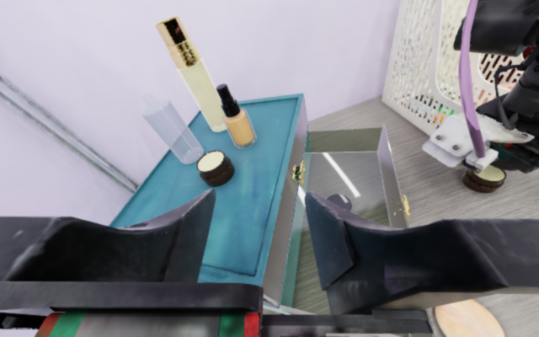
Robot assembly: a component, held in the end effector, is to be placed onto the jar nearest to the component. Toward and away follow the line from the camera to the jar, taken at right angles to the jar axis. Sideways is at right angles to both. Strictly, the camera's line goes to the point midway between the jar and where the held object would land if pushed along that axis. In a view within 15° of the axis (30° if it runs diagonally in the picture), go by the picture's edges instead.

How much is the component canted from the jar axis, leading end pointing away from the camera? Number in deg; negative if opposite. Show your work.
If it were straight, the component would be seen about 51° from end-on
It's seen about 55° from end-on
Its upper end leans 55 - 51 = 4° away from the camera, so its leading end points toward the camera
Final answer: -4
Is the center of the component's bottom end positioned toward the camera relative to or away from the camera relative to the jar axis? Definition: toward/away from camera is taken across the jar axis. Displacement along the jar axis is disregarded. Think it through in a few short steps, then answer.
Leading end at (502, 159), jar at (488, 171)
Gap along the axis ≈ 22.1 mm
Pushed straight on, it lands at (493, 169)
Its miss has a component of 4.7 px away from the camera
Scale that way ≈ 0.47 px/mm
Offset = 4.7 / 0.47 = 10.0 mm
Final answer: Away
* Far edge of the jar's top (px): (495, 164)
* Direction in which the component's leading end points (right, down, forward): [0.17, 0.67, 0.73]
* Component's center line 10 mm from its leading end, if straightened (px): (506, 155)
